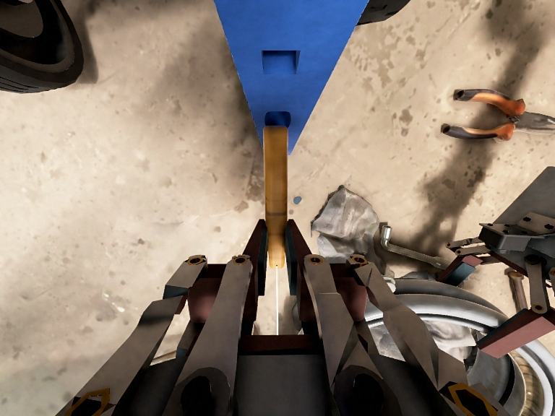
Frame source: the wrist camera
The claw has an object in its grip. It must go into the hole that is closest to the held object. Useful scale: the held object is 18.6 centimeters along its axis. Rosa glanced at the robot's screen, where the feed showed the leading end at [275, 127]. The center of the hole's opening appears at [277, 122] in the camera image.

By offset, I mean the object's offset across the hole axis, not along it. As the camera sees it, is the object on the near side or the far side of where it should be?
the near side

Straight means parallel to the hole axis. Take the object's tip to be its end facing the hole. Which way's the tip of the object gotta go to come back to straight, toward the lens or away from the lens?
Away

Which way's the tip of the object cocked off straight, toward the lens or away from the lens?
Toward
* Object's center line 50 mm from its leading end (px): [276, 198]
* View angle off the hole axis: 72°
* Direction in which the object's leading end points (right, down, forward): [-0.01, -0.97, -0.24]
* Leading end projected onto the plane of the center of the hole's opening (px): [275, 120]
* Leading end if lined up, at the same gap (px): [277, 128]
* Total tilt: 6°
